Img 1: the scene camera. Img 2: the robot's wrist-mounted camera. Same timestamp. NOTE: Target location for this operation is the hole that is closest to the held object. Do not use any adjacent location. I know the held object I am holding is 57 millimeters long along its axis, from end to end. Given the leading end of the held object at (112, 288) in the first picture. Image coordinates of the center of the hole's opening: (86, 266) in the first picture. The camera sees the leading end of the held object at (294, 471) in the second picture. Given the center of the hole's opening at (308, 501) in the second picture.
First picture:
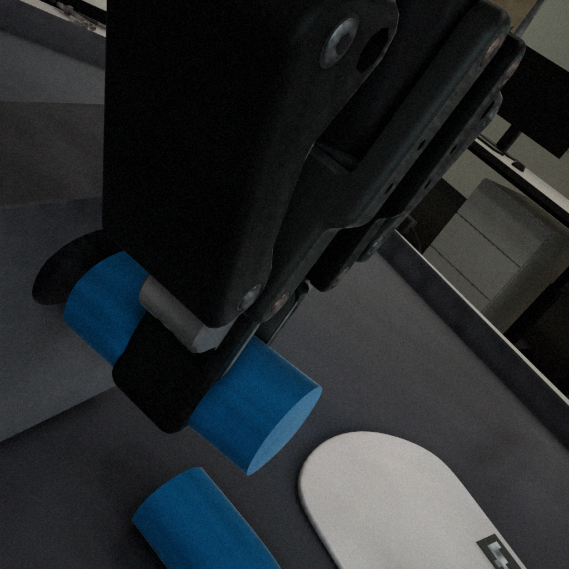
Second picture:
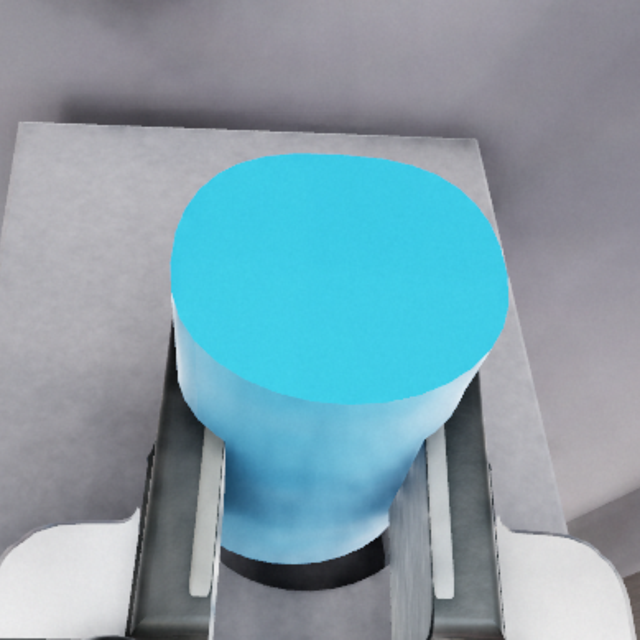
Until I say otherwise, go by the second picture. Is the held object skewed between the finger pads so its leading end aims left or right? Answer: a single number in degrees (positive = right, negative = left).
-1
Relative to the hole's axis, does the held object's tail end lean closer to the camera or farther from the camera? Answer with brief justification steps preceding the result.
If it were straight, the held object would be seen about 23° from end-on
It's seen about 17° from end-on
Its tail end leans 23 - 17 = 6° closer to the camera, so its leading end points farther from the camera
So: Closer
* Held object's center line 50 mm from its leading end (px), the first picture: (260, 411)
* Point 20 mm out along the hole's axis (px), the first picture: (137, 318)
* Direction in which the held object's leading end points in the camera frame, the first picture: [-0.77, -0.57, 0.30]
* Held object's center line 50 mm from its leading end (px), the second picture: (349, 310)
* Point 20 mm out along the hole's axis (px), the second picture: (326, 443)
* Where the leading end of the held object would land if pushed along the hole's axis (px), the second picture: (289, 493)
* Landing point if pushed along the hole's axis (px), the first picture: (92, 268)
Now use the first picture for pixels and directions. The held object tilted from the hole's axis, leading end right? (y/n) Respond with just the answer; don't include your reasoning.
No
